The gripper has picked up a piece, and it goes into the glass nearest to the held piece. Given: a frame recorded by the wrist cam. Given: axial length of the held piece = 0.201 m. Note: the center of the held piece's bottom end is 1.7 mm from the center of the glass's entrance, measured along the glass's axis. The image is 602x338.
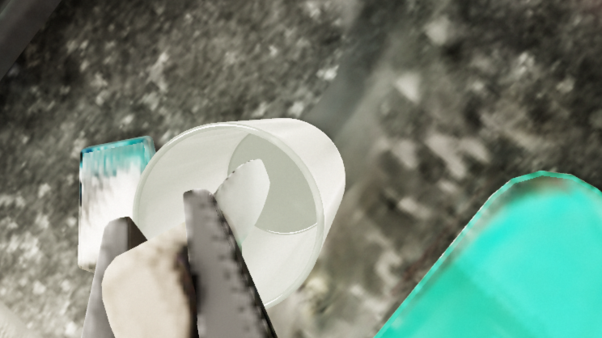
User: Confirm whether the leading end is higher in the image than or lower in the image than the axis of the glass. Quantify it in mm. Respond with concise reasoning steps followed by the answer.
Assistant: Leading end at (264, 172), glass at (225, 220)
Gap along the axis ≈ 1.7 mm
Pushed straight in, it lands at (265, 171)
Its miss has a component of 49.7 px toward the top of the picture
Scale that way ≈ 2.93 px/mm
Offset = 49.7 / 2.93 = 17.0 mm
=> higher, 17.0 mm
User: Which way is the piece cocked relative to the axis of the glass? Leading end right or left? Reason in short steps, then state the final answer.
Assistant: Leading end at (264, 172)
50 mm back along its center line: (251, 181)
If it were straight, that would be at (232, 188)
The difference has a component of 18.3 px right
At about 3.5 px/mm, that's 18.3 / 3.5 = 5.2 mm
Its back end leans asin(5.2 / 50) = 6° that way, so its leading end points left
=> left
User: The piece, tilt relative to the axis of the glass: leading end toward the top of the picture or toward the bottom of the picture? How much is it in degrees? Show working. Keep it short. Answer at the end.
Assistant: Leading end at (264, 172)
50 mm back along its center line: (251, 181)
If it were straight, that would be at (232, 188)
The difference has a component of 7.6 px toward the top of the picture
At about 3.56 px/mm, that's 7.6 / 3.56 = 2.1 mm
Its back end leans asin(2.1 / 50) = 2° that way, so its leading end points toward the bottom of the picture
=> down, 2°
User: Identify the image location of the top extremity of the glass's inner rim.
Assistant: (225, 128)
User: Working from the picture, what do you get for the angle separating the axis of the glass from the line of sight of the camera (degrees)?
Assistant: 15°
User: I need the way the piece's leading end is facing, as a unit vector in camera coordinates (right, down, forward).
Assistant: [0.13, 0.01, 0.99]
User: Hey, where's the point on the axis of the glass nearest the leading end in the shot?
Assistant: (224, 220)
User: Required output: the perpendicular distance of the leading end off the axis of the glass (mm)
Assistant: 21.9 mm
